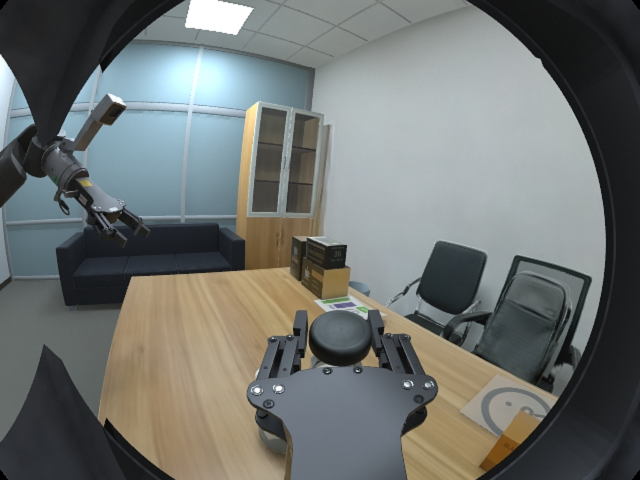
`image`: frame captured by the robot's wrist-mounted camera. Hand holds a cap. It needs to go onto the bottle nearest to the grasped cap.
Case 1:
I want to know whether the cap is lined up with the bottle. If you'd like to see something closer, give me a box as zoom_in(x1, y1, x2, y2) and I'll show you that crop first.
zoom_in(280, 290, 380, 390)
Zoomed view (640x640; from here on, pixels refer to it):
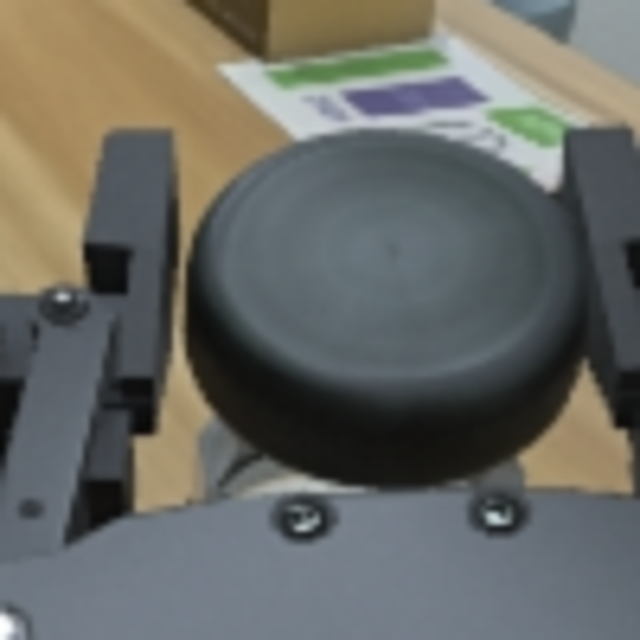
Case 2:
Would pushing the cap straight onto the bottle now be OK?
Not yet. Swing the cap's top 16.8 degrees away from the viewer, pivoting on its bottom. Shift the cap 0.5 mm toward the viewer. Then slide it straight on.
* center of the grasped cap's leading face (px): (383, 334)
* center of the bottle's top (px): (362, 458)
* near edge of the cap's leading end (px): (361, 492)
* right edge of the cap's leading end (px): (582, 354)
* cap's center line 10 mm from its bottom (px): (390, 269)
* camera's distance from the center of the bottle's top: 19.3 cm
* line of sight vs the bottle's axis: 53.7 degrees
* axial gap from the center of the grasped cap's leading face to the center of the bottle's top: 16.2 mm
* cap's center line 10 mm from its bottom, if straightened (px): (394, 252)
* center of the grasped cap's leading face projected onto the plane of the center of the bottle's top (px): (365, 456)
